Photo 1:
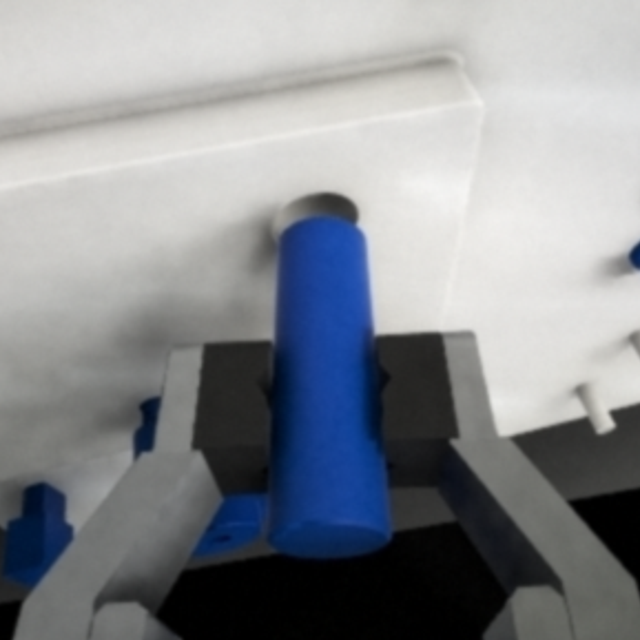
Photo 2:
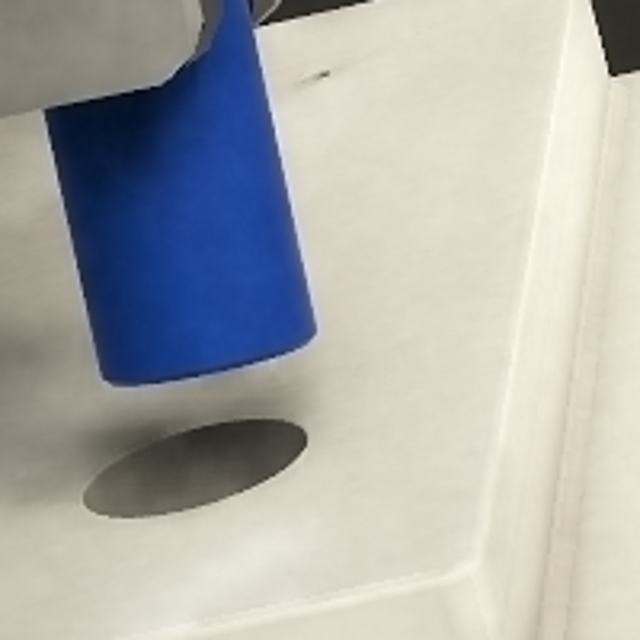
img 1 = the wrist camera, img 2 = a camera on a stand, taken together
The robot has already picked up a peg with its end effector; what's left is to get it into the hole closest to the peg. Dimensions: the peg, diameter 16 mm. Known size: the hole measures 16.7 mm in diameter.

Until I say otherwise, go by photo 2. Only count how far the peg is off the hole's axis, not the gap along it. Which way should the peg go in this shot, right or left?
It should go left.

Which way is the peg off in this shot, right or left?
It's off to the right.

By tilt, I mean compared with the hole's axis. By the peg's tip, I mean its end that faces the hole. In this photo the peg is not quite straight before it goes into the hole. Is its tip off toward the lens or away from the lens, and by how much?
Toward the lens, 11°

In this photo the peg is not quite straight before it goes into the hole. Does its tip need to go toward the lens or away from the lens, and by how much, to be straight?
Away from the lens, 11°

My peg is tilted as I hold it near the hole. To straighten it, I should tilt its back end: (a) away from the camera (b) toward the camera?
b

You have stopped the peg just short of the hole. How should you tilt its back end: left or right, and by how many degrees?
Left, 4°

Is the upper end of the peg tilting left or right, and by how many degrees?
Right, 4 degrees
